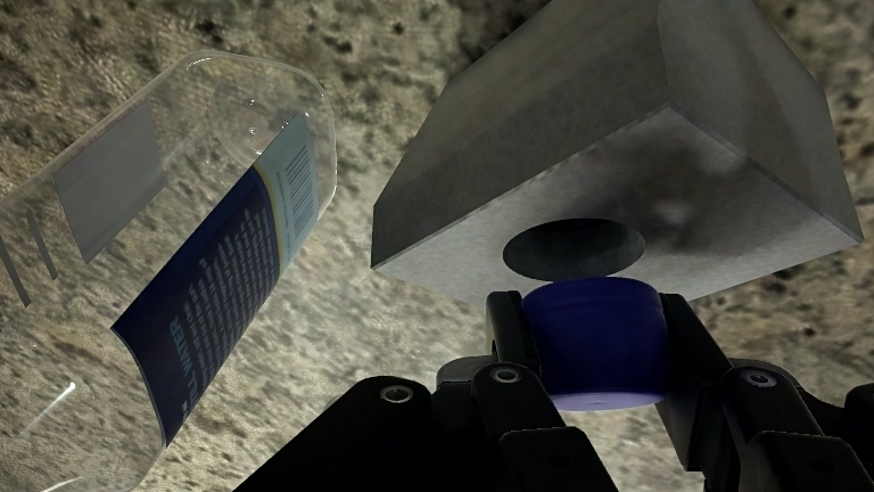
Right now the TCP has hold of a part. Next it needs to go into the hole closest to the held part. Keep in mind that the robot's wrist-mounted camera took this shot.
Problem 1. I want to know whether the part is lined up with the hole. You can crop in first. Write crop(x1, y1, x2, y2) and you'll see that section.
crop(460, 160, 760, 460)
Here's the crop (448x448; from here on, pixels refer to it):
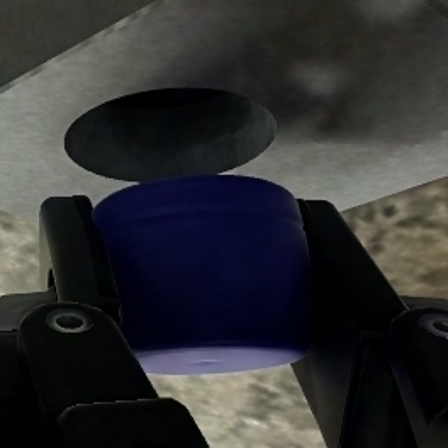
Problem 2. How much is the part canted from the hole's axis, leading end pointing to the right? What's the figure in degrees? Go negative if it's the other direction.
0
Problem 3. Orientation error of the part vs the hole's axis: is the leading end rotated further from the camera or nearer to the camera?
Nearer
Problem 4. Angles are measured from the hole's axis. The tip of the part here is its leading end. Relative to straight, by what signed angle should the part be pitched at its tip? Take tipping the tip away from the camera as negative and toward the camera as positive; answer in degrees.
-7°
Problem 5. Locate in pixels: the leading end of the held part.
(190, 202)
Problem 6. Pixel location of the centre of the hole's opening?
(168, 139)
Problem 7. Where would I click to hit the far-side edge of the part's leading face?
(192, 228)
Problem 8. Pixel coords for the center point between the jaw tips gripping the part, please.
(180, 258)
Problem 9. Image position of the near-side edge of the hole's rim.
(163, 88)
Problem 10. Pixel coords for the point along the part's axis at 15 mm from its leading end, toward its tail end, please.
(200, 303)
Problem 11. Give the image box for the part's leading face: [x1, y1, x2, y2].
[89, 170, 294, 229]
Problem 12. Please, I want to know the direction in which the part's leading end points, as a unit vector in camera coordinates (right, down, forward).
[-0.02, -0.93, 0.35]
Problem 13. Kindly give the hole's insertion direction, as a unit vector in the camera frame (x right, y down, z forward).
[0.01, -0.89, 0.46]
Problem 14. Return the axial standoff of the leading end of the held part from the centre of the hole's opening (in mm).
11.1
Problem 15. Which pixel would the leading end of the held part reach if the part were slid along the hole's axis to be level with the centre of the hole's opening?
(184, 135)
